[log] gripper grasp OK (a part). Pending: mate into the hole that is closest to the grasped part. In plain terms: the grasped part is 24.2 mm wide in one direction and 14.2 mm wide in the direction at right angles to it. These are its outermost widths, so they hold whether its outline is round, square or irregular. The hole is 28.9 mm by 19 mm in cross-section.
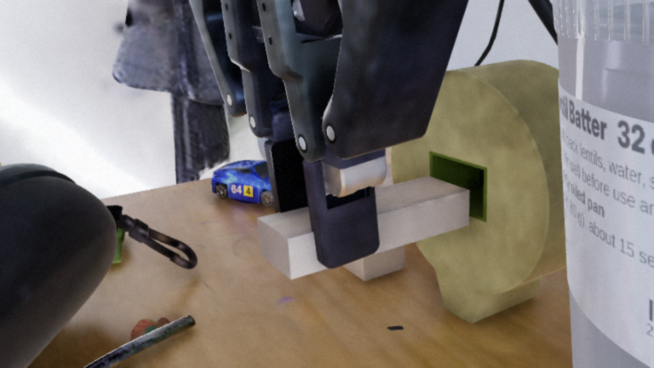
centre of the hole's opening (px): x=456, y=185
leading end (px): x=448, y=199
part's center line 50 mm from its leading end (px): x=339, y=229
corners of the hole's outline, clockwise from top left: x=432, y=154, x=483, y=169, x=483, y=218, x=432, y=198
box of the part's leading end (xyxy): [428, 175, 470, 225]
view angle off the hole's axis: 51 deg
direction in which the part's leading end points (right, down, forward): [0.86, -0.20, 0.46]
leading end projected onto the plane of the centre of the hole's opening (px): x=454, y=198
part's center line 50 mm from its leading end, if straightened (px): x=339, y=231
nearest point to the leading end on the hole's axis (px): x=450, y=186
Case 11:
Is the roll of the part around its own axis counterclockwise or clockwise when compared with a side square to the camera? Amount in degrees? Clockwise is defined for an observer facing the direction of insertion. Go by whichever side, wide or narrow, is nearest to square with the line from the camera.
clockwise, 25 deg
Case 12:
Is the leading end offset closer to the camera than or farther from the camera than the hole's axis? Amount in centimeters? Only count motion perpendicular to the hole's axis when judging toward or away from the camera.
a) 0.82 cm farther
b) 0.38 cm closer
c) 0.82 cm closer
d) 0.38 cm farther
d
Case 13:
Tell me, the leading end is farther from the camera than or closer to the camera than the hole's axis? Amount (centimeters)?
farther, 0.38 cm
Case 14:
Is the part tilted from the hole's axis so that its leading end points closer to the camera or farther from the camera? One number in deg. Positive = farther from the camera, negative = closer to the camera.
0
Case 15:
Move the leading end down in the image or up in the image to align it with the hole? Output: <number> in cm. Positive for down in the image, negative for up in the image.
-0.46
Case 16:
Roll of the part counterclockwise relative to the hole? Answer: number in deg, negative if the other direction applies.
0
